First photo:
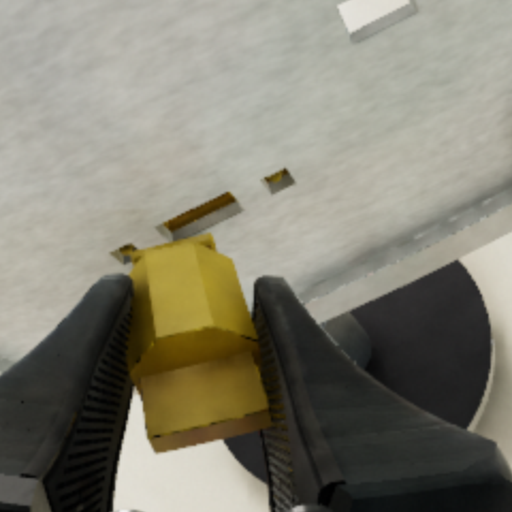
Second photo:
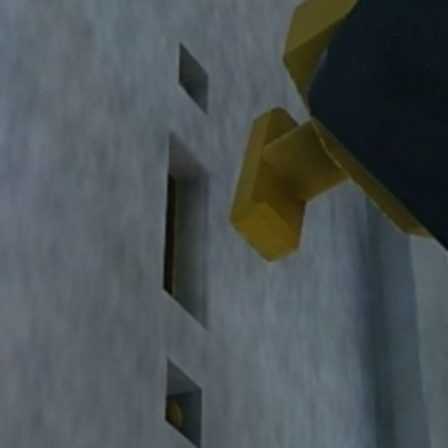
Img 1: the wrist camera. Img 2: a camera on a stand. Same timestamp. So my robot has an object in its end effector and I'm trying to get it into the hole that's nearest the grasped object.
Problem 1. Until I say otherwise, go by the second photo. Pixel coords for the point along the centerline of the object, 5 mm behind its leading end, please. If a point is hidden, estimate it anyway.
(297, 167)
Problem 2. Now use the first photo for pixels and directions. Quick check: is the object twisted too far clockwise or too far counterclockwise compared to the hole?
clockwise
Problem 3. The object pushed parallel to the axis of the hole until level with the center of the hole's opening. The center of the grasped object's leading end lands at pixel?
(167, 211)
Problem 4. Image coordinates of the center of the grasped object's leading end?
(173, 250)
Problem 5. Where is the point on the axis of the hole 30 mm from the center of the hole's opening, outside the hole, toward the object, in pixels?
(219, 317)
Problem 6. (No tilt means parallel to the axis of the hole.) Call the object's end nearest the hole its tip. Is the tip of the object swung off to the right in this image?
No.
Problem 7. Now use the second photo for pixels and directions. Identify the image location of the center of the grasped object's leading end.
(257, 191)
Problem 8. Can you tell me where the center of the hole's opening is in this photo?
(189, 226)
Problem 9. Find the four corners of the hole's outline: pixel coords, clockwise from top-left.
(172, 133), (209, 173), (206, 324), (166, 285)
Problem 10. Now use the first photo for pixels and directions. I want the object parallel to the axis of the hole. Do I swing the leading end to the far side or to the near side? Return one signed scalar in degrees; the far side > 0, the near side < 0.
-14
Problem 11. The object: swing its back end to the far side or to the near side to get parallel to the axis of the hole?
far side
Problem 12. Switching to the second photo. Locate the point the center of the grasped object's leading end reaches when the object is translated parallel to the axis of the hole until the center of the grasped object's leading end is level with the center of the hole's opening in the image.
(149, 222)
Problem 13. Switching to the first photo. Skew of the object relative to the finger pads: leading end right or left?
left
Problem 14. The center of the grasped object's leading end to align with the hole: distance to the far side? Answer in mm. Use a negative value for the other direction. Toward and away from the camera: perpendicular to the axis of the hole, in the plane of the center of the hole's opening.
+6
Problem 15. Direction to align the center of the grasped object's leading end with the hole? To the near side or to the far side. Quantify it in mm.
far side, 6 mm
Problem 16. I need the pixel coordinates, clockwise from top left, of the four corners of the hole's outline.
(156, 228), (228, 193), (243, 211), (173, 244)
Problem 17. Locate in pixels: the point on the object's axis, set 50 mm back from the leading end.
(209, 422)
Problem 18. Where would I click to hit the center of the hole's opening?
(199, 219)
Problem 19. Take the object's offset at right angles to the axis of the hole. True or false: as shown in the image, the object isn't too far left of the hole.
False
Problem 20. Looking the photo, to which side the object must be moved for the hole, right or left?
Right
